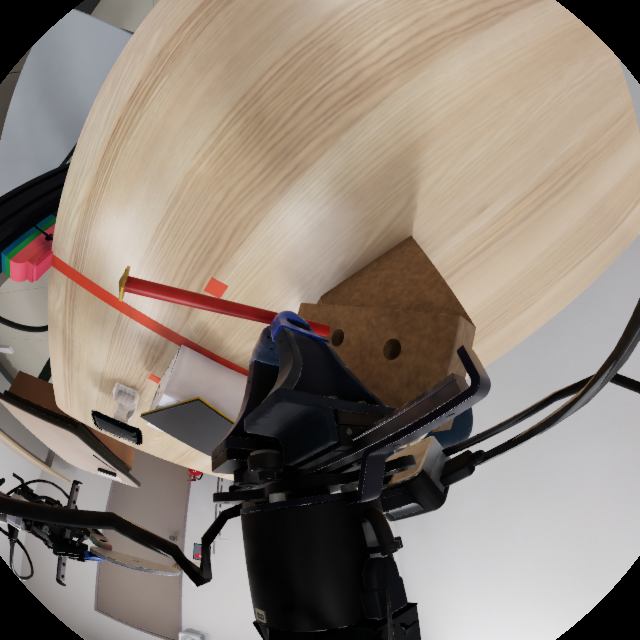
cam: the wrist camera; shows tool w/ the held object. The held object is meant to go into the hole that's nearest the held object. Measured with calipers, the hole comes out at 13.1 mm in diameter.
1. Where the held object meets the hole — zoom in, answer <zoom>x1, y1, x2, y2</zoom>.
<zoom>280, 280, 380, 380</zoom>
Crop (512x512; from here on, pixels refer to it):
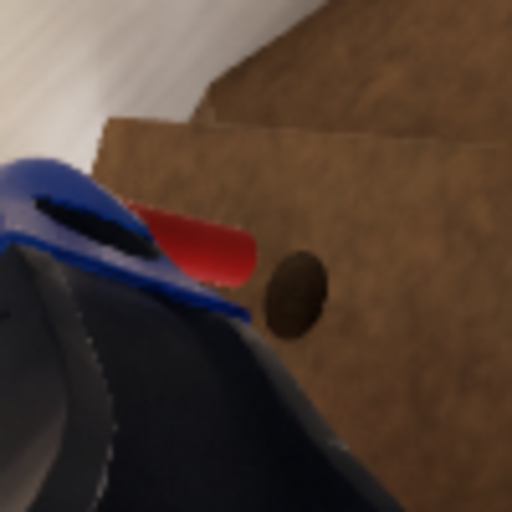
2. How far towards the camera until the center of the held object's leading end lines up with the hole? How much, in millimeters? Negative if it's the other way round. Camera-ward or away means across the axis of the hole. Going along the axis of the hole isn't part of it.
-2.1
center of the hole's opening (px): (294,295)
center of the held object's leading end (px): (249,260)
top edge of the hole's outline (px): (308,251)
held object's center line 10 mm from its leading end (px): (192,248)
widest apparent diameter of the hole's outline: 92 px
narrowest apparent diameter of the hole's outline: 61 px
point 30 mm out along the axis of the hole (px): (128,243)
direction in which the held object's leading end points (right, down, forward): [0.76, 0.19, 0.62]
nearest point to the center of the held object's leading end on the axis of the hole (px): (234,276)
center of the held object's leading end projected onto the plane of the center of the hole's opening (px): (310,280)
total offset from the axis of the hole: 3.4 mm
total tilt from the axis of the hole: 4°
